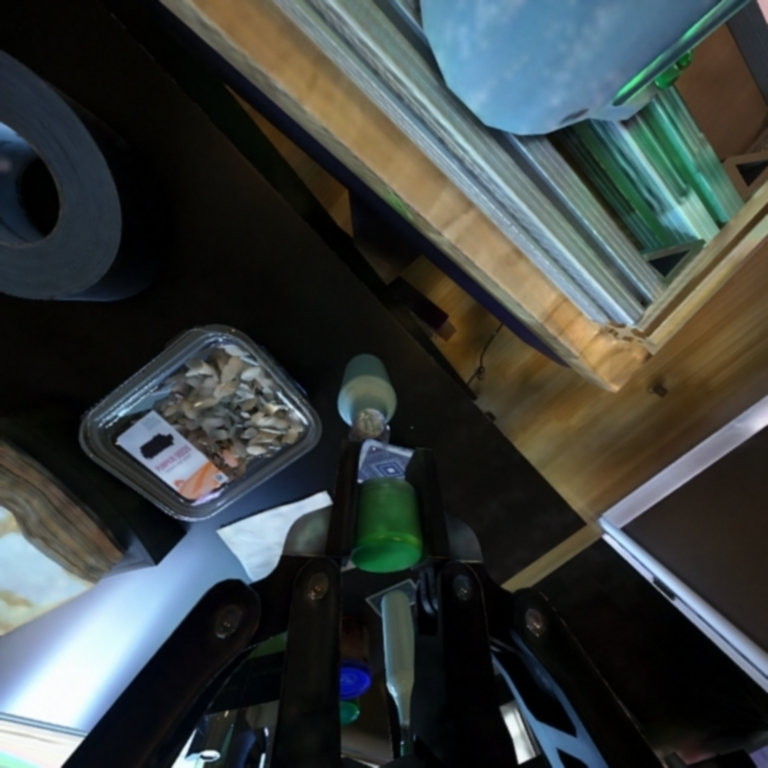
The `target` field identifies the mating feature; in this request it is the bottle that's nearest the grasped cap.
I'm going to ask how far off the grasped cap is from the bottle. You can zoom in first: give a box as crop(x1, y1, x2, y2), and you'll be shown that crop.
crop(280, 350, 530, 600)
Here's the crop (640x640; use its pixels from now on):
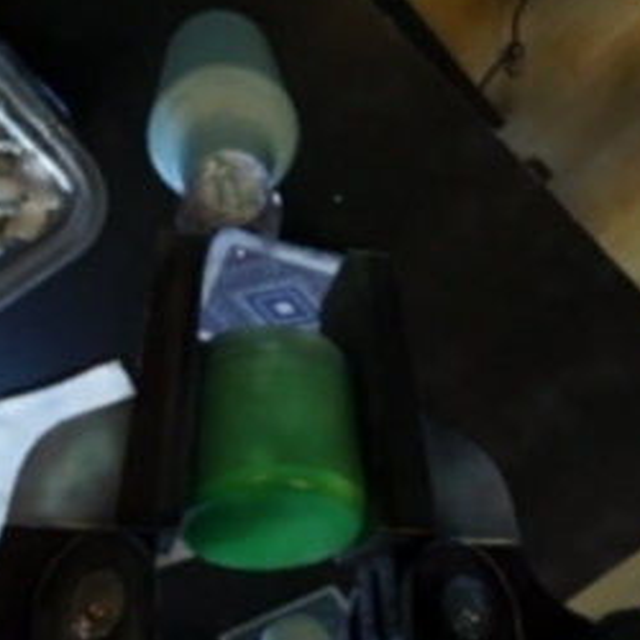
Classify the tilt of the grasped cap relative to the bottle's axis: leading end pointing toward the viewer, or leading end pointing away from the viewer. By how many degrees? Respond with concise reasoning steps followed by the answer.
If it were straight, the grasped cap would be seen about 44° from end-on
It's seen about 58° from end-on
Its tail end leans 58 - 44 = 14° away from the viewer, so its leading end points toward the viewer
=> 14° toward
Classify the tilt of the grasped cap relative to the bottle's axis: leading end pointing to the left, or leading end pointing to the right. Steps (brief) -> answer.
Leading end at [264, 375]
20 mm back along its center line: [270, 527]
If it were straight, that would be at [279, 502]
The difference has a component of 10.5 px to the left
At about 8.21 px/mm, that's 10.5 / 8.21 = 1.3 mm
Its tail end leans asin(1.3 / 20) = 4° that way, so its leading end points to the right
=> right
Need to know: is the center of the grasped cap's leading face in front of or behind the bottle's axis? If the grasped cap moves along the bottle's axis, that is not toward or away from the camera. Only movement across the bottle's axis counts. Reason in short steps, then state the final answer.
Leading end at [264, 375], bottle at [232, 260]
Gap along the axis ≈ 36.6 mm
Pushed straight on, it lands at [249, 242]
Its miss has a component of 16.2 px toward the viewer
Scale that way ≈ 4.11 px/mm
Offset = 16.2 / 4.11 = 3.9 mm
=> in front
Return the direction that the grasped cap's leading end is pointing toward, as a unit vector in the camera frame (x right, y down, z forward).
[-0.04, -0.54, 0.84]
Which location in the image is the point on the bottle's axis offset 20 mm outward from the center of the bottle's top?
[236, 325]
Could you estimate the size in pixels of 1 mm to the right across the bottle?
4.8
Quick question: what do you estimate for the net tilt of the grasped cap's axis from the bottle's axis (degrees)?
15
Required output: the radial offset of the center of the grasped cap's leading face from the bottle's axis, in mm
5.5
